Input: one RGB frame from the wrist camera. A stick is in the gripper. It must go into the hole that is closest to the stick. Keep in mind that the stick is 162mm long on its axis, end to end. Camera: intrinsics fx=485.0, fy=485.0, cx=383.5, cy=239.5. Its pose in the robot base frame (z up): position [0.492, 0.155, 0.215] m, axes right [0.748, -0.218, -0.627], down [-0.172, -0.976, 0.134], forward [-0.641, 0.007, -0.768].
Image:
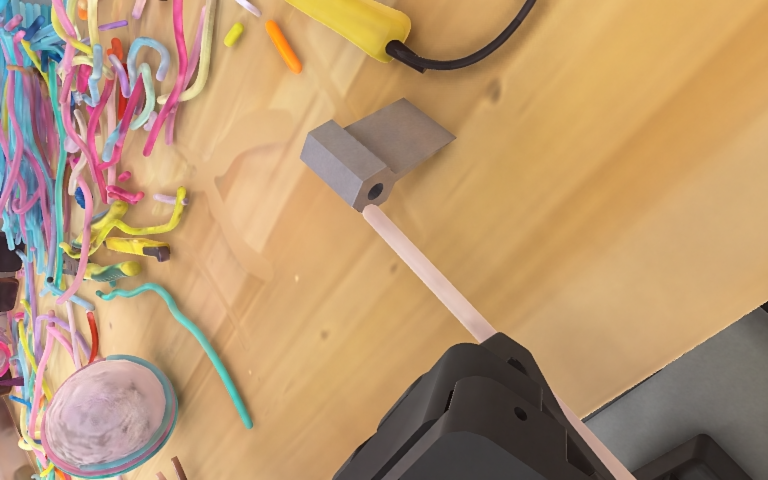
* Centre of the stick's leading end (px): (366, 207)
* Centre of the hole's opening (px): (375, 191)
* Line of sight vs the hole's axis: 60 degrees
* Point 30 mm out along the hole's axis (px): (421, 232)
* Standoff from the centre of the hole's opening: 4.3 mm
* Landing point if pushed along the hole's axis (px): (360, 201)

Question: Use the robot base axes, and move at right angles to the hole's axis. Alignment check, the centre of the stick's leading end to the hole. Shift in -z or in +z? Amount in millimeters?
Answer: -z, 7.4 mm

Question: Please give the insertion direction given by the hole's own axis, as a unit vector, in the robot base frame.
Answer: [-0.66, 0.75, 0.00]

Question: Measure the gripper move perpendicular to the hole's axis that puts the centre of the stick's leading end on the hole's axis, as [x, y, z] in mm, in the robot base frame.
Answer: [3.8, 3.4, -7.4]

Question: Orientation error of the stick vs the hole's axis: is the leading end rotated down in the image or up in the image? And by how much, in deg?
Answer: Up, 4 degrees

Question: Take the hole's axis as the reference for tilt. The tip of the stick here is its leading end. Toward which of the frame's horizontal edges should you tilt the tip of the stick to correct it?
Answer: Toward the bottom edge

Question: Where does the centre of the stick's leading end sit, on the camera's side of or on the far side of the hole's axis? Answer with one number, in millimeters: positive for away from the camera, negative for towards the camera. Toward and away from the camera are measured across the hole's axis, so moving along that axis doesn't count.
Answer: -4.0

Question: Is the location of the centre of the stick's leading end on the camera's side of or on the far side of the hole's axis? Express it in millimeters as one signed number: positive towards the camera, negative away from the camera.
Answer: 4.0

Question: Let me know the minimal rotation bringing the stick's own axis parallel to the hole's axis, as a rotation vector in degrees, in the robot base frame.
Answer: [1, 1, 4]
